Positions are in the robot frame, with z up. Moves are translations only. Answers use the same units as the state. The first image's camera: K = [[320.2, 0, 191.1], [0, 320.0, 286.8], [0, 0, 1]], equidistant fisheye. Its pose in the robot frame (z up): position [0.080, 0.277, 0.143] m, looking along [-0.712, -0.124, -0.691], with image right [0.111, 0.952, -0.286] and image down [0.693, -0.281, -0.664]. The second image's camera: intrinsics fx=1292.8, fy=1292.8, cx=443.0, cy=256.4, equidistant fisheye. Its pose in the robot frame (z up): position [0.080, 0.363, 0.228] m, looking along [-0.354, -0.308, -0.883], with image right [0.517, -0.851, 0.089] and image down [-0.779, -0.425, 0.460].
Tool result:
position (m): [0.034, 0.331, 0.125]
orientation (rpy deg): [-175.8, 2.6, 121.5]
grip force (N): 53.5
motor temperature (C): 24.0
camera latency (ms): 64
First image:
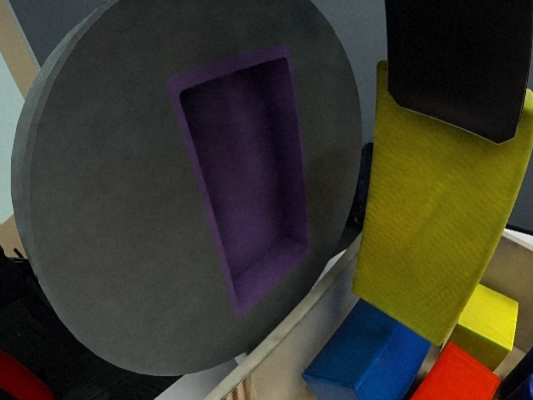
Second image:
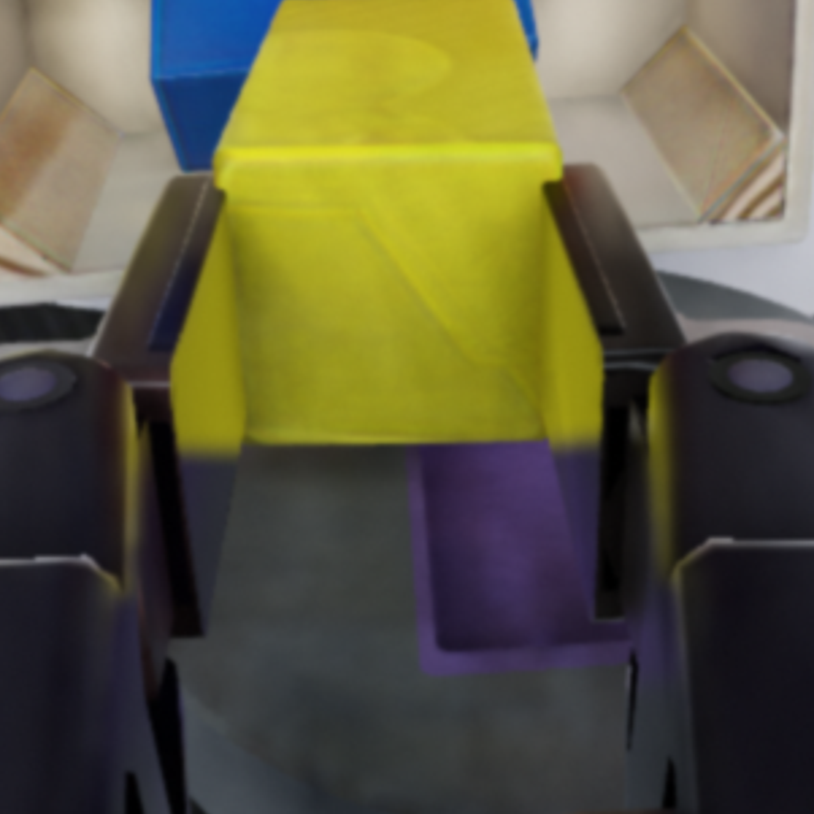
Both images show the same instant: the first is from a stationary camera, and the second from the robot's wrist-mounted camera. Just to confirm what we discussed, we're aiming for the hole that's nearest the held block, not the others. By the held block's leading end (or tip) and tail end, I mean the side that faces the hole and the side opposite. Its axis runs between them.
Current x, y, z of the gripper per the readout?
[0.034, 0.331, 0.125]
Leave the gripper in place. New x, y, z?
[0.034, 0.331, 0.125]
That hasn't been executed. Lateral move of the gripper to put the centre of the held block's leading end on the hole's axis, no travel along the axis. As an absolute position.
[0.044, 0.315, 0.122]
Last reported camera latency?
64 ms
